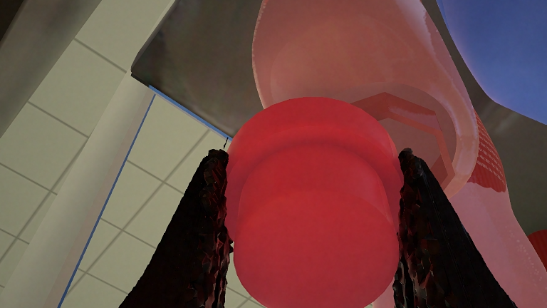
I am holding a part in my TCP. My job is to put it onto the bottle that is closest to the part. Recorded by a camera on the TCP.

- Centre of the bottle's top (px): (381, 173)
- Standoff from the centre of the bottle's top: 4 mm
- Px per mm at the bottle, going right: 4.8
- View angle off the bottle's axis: 38°
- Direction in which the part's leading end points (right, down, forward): [0.02, -0.48, 0.88]
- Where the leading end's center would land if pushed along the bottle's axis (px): (310, 168)

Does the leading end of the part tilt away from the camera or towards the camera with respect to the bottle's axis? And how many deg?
Away, 7°

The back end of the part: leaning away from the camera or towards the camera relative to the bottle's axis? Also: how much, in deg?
Towards, 7°
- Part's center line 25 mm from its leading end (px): (315, 254)
